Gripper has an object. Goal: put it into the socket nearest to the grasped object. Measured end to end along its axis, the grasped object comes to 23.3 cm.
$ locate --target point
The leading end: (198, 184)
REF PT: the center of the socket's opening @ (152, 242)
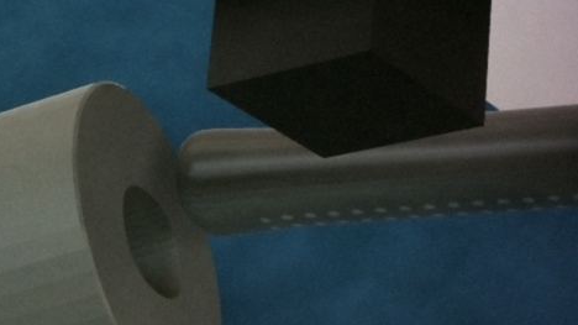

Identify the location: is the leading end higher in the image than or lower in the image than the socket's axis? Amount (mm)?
8.0 mm higher
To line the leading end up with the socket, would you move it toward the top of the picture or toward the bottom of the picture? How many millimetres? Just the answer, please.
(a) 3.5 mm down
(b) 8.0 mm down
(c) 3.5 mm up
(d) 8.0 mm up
b
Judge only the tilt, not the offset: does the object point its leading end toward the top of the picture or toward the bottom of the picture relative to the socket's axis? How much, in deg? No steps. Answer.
11° up
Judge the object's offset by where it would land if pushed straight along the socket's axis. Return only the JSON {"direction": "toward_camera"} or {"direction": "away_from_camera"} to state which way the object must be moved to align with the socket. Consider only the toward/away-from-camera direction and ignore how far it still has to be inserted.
{"direction": "toward_camera"}
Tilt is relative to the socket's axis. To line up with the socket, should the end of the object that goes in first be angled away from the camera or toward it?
toward
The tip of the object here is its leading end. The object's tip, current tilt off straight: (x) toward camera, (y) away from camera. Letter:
y
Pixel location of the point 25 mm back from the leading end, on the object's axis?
(320, 175)
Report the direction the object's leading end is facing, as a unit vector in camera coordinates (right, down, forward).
[-0.89, 0.07, 0.45]
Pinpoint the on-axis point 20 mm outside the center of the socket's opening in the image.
(248, 214)
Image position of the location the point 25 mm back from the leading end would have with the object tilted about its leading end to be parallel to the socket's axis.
(320, 148)
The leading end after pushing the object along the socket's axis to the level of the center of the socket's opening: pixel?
(145, 200)
